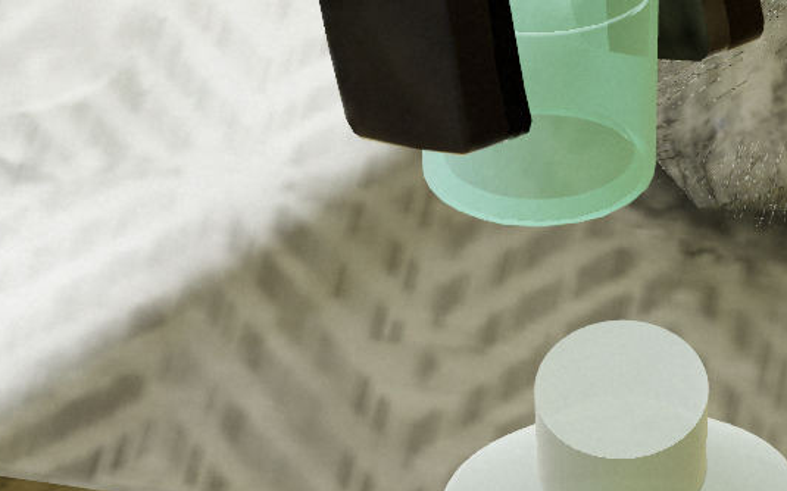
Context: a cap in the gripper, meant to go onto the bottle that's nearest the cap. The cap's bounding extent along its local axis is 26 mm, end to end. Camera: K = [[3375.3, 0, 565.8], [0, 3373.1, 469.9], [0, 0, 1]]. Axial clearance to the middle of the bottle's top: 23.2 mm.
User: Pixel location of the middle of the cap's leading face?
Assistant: [539, 168]

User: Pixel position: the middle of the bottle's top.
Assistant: [621, 388]

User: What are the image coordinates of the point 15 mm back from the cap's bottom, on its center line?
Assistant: [538, 31]

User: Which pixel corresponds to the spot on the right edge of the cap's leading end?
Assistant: [655, 167]

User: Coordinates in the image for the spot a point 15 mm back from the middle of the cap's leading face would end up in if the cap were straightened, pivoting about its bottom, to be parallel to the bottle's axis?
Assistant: [534, 63]

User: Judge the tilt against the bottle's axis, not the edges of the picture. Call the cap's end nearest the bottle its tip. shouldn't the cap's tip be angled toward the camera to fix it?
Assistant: no

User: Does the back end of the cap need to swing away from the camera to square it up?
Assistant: No

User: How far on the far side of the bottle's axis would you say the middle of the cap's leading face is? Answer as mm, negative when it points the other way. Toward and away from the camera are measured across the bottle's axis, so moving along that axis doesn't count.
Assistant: 9.5

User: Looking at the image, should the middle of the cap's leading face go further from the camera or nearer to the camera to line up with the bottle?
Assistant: Nearer

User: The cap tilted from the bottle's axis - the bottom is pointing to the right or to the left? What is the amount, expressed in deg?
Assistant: Left, 1.7 degrees

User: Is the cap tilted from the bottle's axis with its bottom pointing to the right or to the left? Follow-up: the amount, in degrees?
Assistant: Left, 1.7 degrees

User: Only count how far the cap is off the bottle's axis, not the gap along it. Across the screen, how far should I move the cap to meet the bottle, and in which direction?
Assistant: 7.4 mm to the right

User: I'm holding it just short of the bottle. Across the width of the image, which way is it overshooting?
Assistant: To the left.
